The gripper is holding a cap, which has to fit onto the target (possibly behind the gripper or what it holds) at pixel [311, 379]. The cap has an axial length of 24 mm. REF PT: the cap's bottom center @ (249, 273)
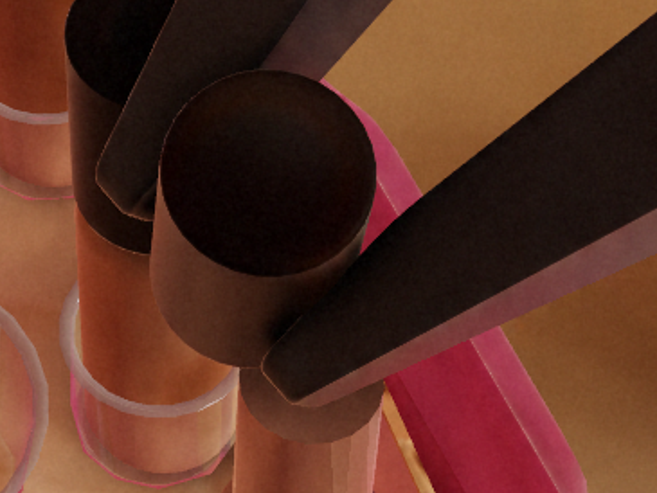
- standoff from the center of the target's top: 13.2 mm
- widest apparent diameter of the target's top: 147 px
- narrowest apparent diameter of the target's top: 125 px

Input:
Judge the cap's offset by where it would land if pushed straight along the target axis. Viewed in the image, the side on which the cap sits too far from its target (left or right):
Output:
Left

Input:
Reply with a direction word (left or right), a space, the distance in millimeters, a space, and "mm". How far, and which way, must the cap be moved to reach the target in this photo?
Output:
right 5.1 mm
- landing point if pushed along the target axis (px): (244, 364)
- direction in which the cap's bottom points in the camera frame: [0.04, 0.38, 0.92]

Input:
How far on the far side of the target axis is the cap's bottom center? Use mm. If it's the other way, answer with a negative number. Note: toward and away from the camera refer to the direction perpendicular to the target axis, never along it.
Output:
0.9

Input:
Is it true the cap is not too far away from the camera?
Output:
No
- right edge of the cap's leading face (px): (350, 282)

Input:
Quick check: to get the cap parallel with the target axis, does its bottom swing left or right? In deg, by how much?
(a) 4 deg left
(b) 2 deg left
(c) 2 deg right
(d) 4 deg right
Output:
c

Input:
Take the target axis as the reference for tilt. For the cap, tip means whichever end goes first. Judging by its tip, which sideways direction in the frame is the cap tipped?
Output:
Left

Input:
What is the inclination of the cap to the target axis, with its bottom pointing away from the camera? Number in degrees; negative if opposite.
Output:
15

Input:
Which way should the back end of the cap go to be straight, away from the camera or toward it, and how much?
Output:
Away from the camera, 15 degrees.
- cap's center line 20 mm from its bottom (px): (262, 190)
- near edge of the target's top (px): (307, 444)
